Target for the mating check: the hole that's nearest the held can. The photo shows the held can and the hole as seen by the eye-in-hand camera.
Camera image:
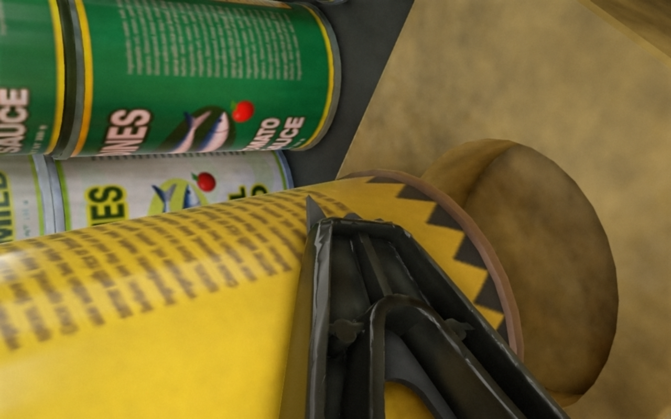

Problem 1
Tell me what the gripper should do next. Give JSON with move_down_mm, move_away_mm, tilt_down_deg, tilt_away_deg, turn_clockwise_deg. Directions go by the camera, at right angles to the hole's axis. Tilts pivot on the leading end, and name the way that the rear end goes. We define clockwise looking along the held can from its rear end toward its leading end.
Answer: {"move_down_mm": -3.2, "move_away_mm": -3.3, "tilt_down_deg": -6, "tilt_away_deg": 4, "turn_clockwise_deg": 0}
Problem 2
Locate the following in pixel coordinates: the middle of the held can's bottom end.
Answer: x=395, y=316
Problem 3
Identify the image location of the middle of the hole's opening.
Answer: x=489, y=278
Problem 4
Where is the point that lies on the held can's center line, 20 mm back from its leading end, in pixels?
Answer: x=310, y=350
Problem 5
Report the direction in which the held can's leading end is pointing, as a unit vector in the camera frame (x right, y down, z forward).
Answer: [0.74, -0.17, 0.65]
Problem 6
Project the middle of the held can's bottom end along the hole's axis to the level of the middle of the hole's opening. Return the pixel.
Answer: x=481, y=296
